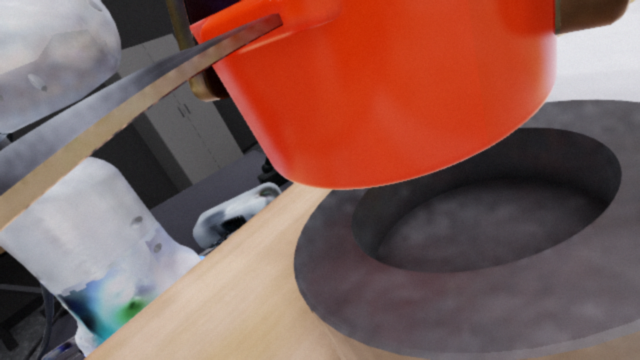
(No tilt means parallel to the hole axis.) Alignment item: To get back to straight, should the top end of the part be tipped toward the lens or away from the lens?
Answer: The top end should be tipped 8° away from the lens.
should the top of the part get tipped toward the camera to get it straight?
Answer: no
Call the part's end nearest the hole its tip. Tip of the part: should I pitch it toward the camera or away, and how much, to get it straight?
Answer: Toward, 8°
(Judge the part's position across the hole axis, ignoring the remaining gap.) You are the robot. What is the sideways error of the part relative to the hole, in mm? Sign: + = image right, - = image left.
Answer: -8.4 mm
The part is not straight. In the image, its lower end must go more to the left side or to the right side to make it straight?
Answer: right
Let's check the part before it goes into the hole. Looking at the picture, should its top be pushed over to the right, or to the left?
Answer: Left
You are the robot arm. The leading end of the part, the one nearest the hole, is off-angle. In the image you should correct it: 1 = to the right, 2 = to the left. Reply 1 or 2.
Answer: 1
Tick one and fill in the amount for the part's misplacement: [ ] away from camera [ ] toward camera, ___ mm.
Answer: Toward camera, 9.1 mm
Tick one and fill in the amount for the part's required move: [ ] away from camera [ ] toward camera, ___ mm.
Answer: Away from camera, 9.1 mm
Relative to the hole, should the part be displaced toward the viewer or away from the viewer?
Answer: Away from the viewer
